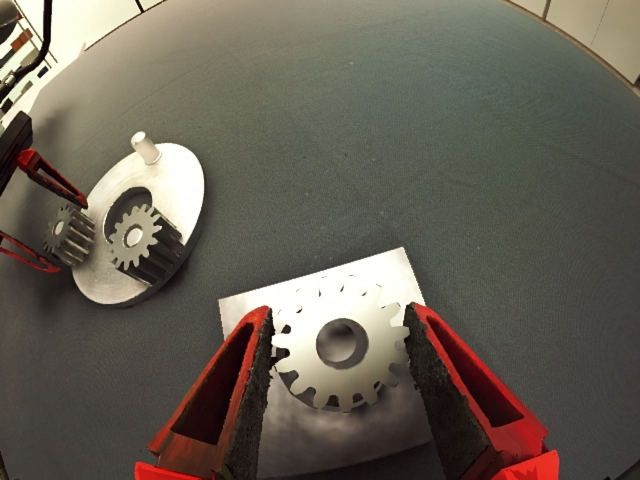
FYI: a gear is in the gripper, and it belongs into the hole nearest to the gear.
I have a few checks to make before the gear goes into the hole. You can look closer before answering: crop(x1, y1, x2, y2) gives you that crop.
crop(220, 220, 440, 440)
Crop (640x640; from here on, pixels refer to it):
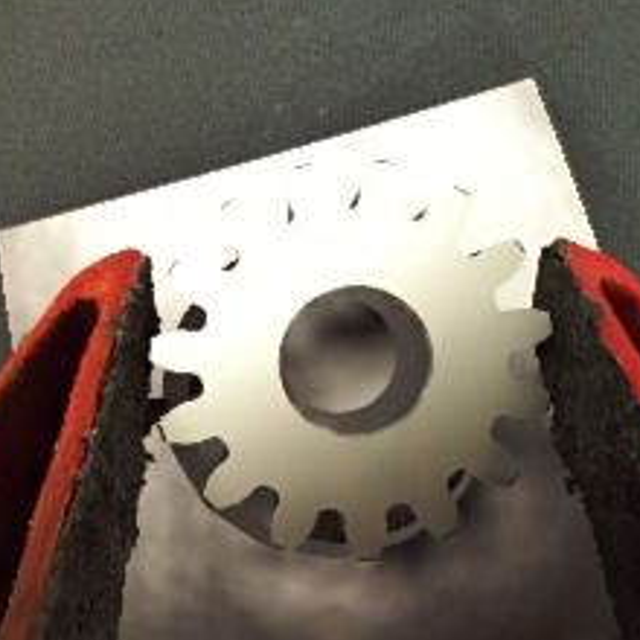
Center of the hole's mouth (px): (327, 391)
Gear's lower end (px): (338, 355)
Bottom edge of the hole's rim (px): (328, 557)
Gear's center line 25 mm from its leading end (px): (356, 361)
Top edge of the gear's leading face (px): (337, 195)
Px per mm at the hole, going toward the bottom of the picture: 7.2
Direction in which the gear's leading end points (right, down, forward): [-0.02, 0.31, 0.95]
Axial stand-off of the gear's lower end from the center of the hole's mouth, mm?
Can't tell exactly when looking along the axis: about 0 to 12 mm. A look from the side would settle it.
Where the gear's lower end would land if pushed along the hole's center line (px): (342, 358)
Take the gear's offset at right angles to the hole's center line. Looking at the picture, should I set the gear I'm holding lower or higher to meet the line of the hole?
lower
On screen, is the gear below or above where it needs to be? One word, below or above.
above
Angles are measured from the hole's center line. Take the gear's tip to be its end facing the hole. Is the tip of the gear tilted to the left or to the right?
The tip is tilted to the left.
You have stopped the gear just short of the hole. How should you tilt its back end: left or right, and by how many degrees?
Left, 8°
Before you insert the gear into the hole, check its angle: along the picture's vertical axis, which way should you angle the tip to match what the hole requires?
Down
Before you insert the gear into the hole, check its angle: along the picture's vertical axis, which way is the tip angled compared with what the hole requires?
Up
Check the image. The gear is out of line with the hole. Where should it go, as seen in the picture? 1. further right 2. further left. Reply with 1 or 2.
2
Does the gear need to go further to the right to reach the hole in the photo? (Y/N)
N
